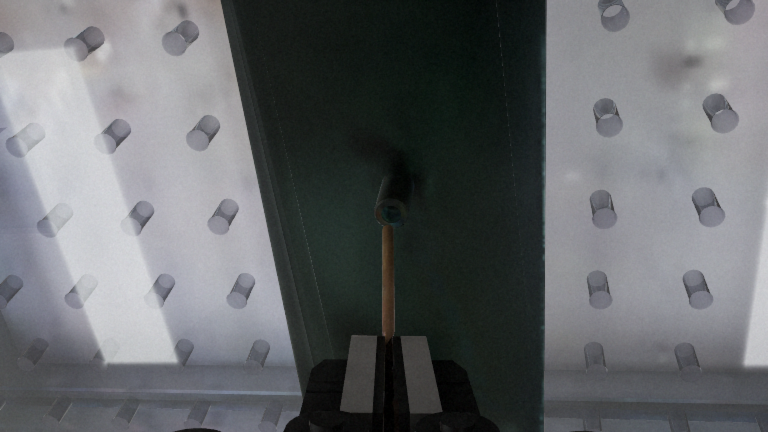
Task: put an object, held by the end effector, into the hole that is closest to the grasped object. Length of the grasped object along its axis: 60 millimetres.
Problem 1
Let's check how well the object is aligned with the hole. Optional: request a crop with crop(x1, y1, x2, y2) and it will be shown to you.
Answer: crop(330, 180, 480, 330)
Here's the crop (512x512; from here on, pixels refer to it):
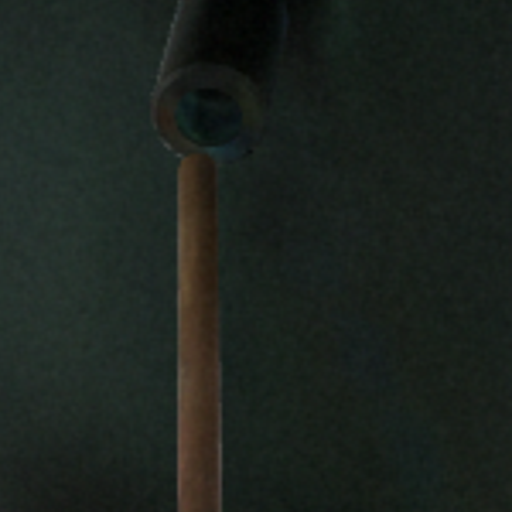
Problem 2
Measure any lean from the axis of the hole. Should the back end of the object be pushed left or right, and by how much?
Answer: Left, 10°
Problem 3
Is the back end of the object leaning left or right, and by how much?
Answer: Right, 10°
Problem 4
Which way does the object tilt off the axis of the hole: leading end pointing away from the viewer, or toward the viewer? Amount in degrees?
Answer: Toward, 14°
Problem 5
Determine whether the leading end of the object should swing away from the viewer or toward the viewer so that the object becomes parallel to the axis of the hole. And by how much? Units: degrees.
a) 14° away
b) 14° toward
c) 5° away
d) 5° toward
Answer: a
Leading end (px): x=198, y=164
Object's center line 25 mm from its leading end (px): x=199, y=481
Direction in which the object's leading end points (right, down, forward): [0.00, -0.73, 0.69]
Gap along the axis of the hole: 6.1 mm
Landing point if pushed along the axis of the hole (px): x=209, y=116
